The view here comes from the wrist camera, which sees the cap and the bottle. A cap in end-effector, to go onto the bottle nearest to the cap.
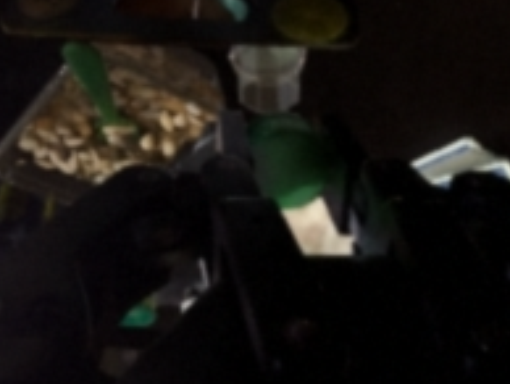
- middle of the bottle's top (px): (268, 94)
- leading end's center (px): (277, 147)
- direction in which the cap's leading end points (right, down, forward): [0.01, -0.25, 0.97]
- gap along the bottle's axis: 16 mm
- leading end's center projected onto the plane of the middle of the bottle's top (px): (275, 107)
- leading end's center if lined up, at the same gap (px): (269, 135)

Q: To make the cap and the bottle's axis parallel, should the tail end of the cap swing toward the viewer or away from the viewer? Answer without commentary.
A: away

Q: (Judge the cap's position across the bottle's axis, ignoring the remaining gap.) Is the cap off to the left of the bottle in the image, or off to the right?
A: It's off to the right.

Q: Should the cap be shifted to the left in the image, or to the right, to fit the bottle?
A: It should be shifted to the left.

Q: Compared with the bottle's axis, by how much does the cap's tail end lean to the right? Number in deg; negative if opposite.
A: +8

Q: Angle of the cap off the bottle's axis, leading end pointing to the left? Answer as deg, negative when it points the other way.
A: +8

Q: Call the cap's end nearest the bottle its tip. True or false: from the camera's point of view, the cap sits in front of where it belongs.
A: False

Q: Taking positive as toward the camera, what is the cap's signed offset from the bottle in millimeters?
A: -7 mm
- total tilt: 35°
